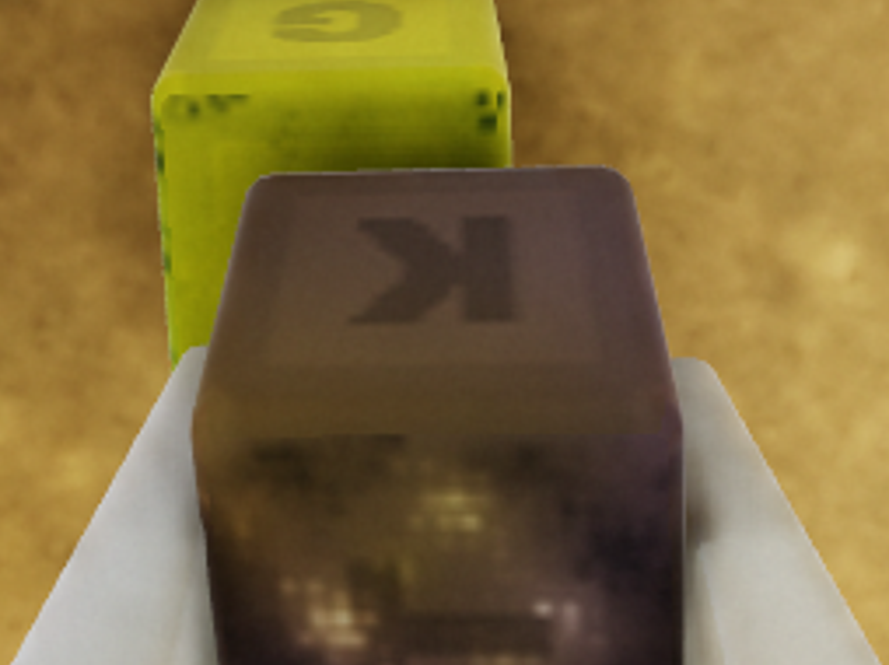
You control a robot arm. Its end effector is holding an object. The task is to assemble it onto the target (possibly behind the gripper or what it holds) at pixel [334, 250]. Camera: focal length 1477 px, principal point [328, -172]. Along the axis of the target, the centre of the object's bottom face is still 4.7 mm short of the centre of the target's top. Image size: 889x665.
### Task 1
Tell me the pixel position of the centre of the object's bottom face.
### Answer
[444, 321]
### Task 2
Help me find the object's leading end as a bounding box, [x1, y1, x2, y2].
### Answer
[248, 156, 630, 471]
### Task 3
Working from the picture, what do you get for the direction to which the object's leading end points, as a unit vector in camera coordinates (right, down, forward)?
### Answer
[0.08, -0.30, 0.95]
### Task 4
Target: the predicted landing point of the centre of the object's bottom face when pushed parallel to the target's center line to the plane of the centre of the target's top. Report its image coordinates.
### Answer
[443, 298]
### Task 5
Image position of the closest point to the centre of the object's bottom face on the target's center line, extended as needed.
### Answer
[332, 271]
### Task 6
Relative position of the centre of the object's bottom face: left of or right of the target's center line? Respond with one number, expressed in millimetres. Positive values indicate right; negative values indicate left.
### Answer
11.2
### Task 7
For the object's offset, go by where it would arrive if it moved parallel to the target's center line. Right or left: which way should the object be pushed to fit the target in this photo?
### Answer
It should be pushed to the left.
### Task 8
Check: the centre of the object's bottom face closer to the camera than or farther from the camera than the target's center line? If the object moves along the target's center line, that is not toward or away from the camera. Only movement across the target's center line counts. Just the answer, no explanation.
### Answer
Farther
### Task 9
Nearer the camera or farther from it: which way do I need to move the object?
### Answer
Nearer the camera.
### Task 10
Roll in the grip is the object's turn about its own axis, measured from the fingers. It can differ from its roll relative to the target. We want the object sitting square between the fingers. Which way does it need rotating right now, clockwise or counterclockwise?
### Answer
It needs rotating clockwise, by 3°.
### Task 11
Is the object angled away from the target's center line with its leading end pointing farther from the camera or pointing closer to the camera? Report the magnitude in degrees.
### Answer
8° closer
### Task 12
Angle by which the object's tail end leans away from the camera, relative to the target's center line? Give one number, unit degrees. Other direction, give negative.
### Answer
8
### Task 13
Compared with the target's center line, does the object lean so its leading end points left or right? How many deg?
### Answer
1° right
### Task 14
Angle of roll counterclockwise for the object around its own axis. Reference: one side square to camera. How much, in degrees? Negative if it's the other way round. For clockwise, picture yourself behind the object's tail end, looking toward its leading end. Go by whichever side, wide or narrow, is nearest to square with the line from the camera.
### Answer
3
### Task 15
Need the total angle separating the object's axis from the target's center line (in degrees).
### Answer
8
